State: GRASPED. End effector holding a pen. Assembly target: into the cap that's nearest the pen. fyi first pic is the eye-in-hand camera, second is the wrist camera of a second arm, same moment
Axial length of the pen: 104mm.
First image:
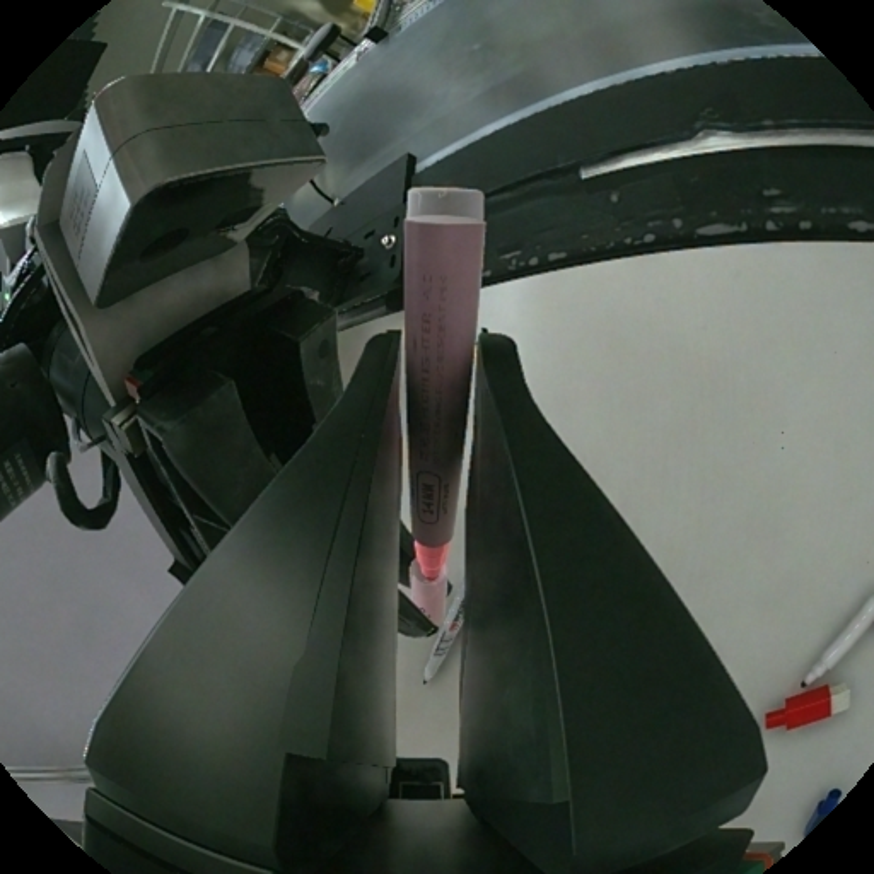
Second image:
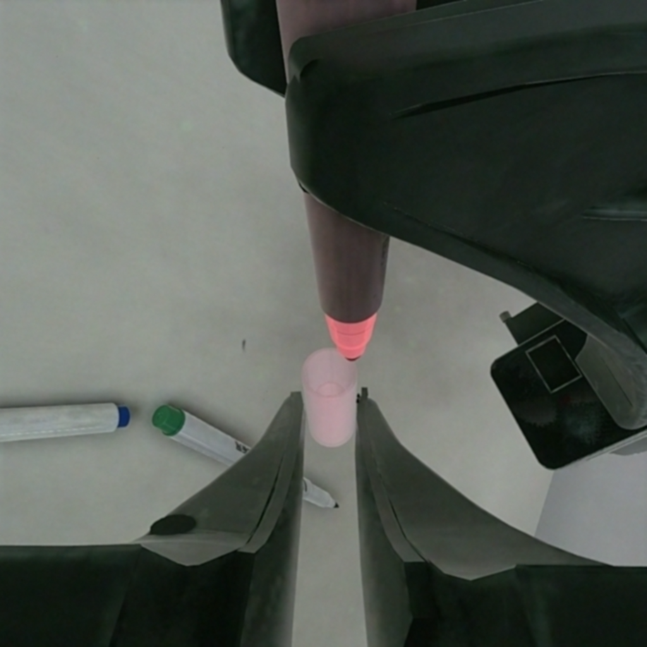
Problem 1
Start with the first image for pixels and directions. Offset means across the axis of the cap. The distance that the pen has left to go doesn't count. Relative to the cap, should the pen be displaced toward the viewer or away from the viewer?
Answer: Away from the viewer

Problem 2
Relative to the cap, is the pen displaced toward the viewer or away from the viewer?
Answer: Toward the viewer

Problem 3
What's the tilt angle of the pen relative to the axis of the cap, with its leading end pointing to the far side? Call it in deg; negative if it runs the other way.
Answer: -1

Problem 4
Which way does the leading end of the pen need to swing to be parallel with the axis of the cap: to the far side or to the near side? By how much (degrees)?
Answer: 1° to the far side
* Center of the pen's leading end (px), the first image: [430, 579]
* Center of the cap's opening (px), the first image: [429, 569]
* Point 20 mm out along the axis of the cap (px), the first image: [429, 535]
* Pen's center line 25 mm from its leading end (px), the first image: [432, 534]
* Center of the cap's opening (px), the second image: [329, 372]
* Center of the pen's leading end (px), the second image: [352, 357]
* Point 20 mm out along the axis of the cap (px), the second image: [327, 332]
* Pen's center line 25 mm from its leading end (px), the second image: [352, 299]
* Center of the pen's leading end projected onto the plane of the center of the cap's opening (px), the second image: [352, 363]
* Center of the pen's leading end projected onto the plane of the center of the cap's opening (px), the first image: [430, 584]
